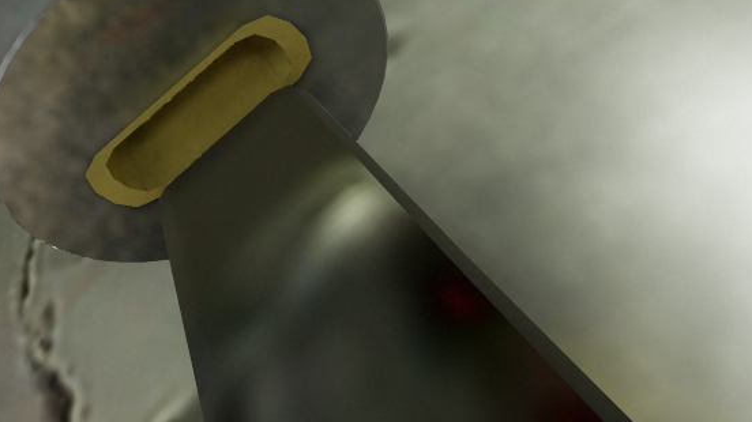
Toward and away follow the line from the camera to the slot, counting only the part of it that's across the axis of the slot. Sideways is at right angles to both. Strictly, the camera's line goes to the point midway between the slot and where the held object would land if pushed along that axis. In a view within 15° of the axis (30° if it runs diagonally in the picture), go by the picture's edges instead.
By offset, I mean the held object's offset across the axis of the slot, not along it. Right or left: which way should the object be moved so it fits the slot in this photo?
left
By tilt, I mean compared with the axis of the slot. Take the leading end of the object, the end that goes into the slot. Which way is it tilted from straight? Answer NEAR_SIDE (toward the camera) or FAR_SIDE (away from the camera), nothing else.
FAR_SIDE
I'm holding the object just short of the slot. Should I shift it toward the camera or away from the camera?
I should shift it toward the camera.
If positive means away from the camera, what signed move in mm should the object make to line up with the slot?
-3.6 mm
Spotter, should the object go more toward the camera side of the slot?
Yes
